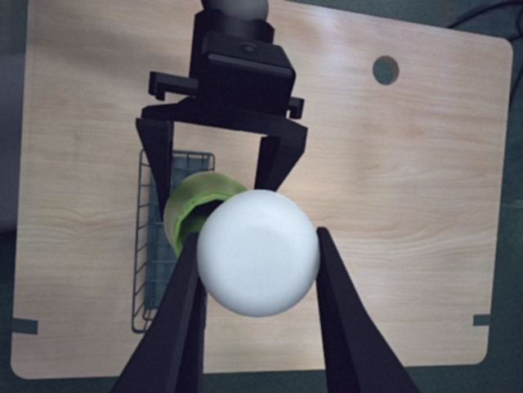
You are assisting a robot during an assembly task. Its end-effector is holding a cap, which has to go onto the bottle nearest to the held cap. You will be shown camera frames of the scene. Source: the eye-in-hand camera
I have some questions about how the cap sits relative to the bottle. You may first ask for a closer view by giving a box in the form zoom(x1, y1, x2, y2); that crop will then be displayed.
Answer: zoom(110, 80, 380, 350)
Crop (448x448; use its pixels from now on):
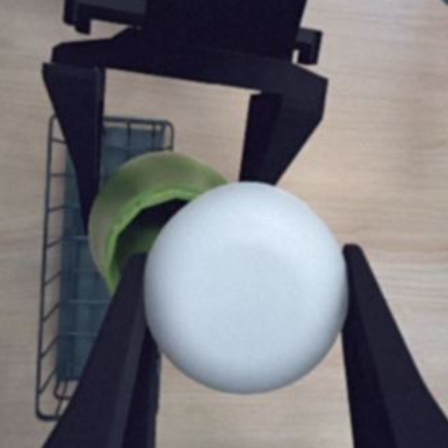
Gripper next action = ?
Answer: Tilt the cap's back end 10° right and 2° up in the image, pivoting on its leading end. Move the cap 16 mm left. Then slide it straight on.
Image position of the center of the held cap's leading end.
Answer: [246, 270]
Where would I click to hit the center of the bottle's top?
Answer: [179, 266]
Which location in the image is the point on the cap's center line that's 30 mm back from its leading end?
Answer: [246, 304]
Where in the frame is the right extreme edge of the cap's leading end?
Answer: [335, 271]
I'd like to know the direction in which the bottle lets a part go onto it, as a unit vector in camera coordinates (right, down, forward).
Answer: [-0.18, -0.04, 0.98]
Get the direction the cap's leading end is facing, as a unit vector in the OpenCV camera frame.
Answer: [-0.01, -0.08, 1.00]
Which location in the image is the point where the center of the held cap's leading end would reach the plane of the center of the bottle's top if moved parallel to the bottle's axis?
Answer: [240, 264]
